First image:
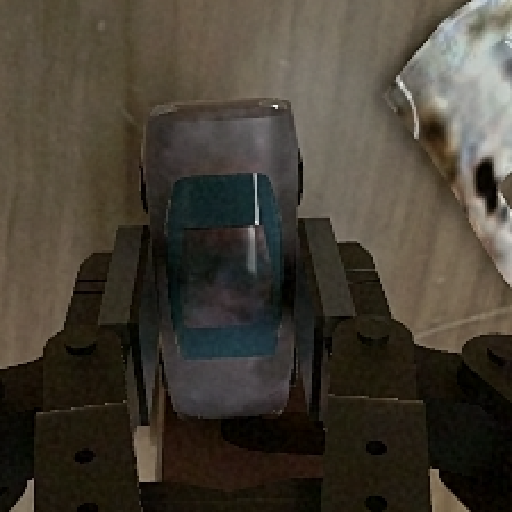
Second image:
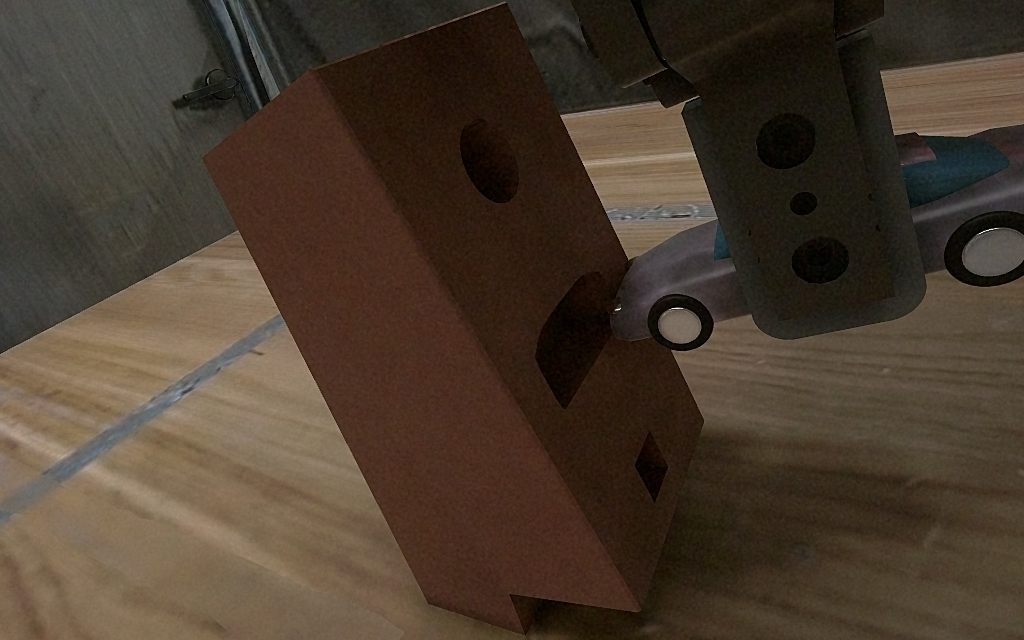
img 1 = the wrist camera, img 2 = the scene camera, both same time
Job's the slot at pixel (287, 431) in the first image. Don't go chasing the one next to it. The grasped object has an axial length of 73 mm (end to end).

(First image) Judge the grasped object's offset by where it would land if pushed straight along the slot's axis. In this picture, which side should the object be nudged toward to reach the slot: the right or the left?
It should be nudged toward the right.

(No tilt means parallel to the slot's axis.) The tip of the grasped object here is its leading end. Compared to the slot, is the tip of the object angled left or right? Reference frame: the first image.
Right.

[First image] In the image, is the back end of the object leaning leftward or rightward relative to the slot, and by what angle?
Leftward, 9°
